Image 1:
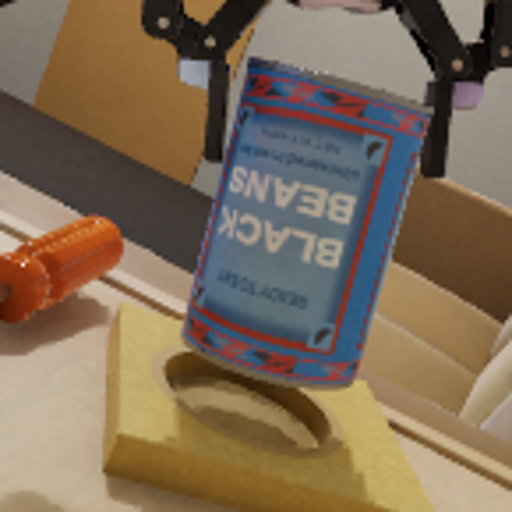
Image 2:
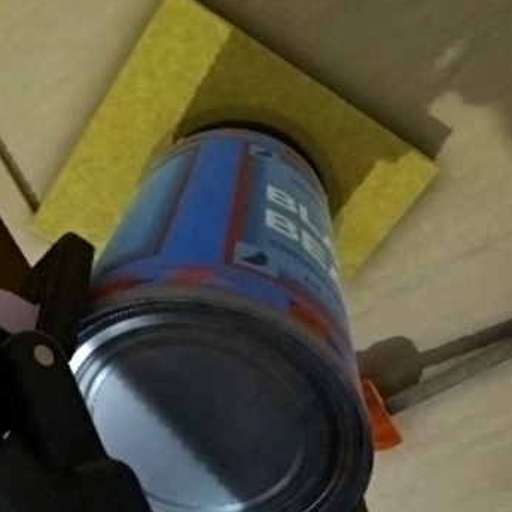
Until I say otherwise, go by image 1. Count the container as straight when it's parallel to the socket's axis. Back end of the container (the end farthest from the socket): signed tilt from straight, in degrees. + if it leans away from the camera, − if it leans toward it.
5°

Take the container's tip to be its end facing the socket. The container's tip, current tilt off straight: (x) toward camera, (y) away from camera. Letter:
x

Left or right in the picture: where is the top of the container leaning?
Left
